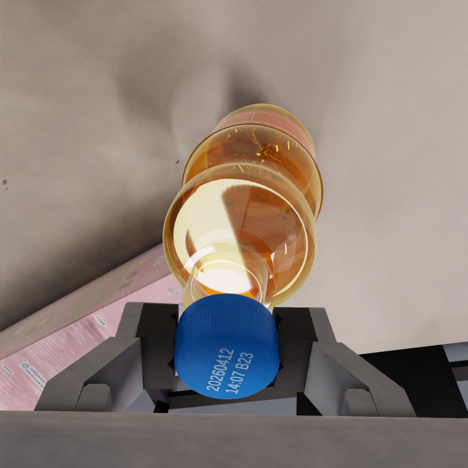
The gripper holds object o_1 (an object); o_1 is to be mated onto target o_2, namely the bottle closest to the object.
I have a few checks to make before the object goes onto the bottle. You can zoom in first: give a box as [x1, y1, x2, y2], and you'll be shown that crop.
[140, 220, 320, 400]
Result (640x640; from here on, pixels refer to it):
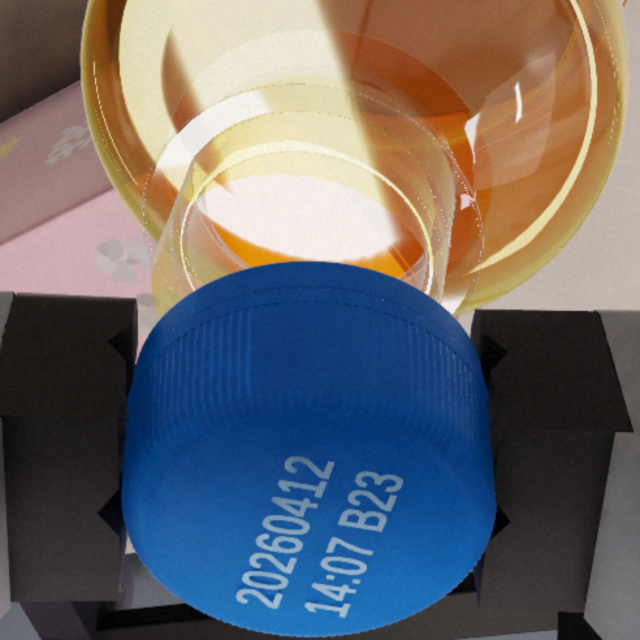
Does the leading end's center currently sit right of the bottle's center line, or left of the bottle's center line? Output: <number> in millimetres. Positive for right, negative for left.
+3
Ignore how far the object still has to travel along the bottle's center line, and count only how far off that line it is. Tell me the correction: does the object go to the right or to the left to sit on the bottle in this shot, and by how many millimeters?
To the left, 3 millimeters
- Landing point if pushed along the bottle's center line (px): (338, 259)
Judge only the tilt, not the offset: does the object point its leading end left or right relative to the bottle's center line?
Left
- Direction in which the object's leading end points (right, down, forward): [-0.01, -0.56, 0.83]
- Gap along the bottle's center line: 18 mm
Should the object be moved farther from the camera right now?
Yes
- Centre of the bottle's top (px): (305, 257)
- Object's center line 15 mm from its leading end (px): (308, 539)
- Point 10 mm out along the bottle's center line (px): (287, 326)
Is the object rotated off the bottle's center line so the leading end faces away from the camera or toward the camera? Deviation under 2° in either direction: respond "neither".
Toward
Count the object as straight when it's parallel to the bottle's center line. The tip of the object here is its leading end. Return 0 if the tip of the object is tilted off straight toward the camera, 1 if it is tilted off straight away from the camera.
0
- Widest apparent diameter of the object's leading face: 349 px
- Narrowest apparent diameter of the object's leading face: 248 px
